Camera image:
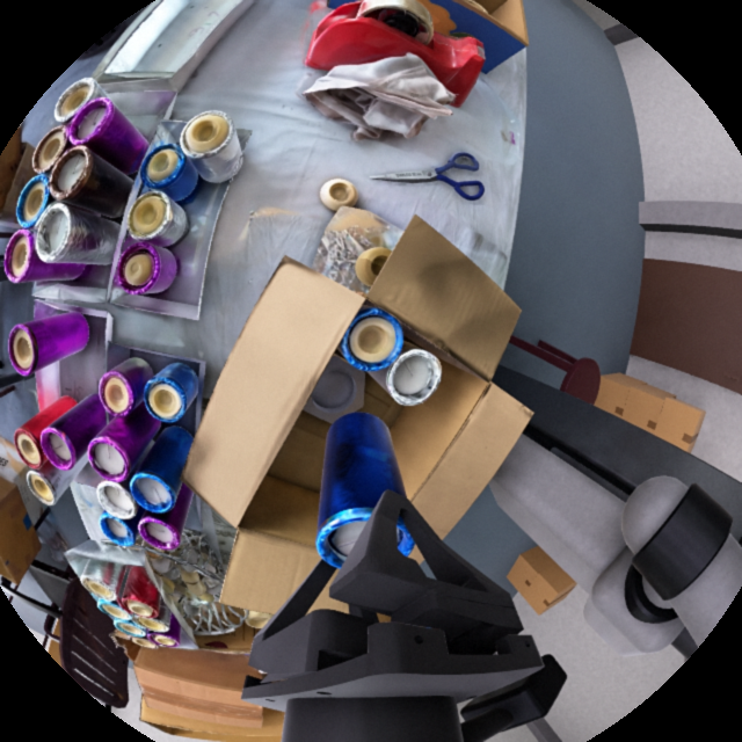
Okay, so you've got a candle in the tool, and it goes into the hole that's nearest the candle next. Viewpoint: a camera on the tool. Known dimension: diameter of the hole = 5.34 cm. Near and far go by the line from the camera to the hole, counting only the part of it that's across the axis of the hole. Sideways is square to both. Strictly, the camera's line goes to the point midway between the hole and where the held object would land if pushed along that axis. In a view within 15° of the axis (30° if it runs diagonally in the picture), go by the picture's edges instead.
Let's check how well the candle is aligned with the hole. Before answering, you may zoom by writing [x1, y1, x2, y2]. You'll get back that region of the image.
[200, 330, 470, 600]
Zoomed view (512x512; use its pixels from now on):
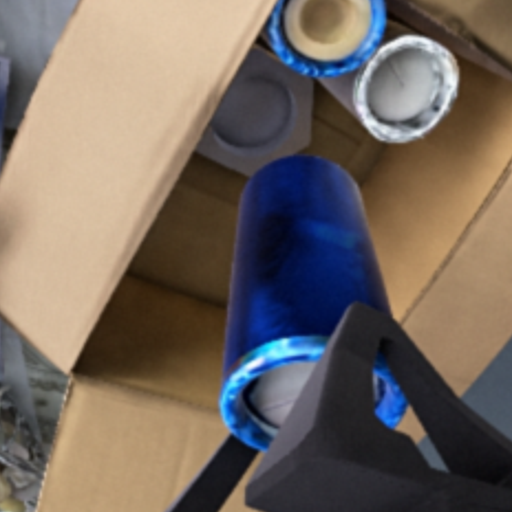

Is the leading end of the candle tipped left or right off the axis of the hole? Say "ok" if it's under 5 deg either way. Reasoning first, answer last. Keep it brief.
Leading end at [300, 206]
50 mm back along its center line: [306, 280]
If it were straight, that would be at [338, 274]
The difference has a component of 31.5 px left
At about 2.86 px/mm, that's 31.5 / 2.86 = 11.0 mm
Its rear end leans asin(11.0 / 50) = 13° that way, so its leading end points right
=> Right

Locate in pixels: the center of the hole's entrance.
[253, 116]

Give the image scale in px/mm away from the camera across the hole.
1.6

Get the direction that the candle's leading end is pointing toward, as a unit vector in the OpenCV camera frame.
[-0.07, -0.32, 0.95]

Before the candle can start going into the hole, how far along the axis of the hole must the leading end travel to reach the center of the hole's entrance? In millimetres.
Can't tell exactly at this size: probably 96 to 130 mm. A closer look would help.

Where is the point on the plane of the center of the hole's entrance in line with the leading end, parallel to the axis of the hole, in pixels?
[253, 119]
